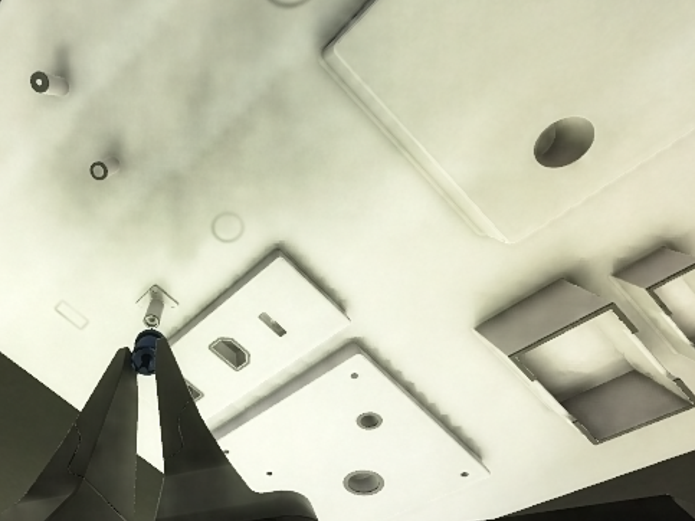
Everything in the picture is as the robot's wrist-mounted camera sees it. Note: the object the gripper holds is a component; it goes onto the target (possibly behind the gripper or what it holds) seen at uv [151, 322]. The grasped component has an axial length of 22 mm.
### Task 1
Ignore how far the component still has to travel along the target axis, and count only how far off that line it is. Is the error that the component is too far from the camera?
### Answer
No
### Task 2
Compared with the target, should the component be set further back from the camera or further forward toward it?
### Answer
Further back
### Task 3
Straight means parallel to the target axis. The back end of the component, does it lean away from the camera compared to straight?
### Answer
No
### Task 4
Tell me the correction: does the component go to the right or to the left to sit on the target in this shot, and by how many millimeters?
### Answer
To the left, 3 millimeters
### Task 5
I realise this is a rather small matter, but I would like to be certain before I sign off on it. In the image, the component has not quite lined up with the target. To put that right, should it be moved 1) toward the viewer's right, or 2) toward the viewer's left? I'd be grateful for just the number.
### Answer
2
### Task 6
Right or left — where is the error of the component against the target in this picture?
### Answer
Right
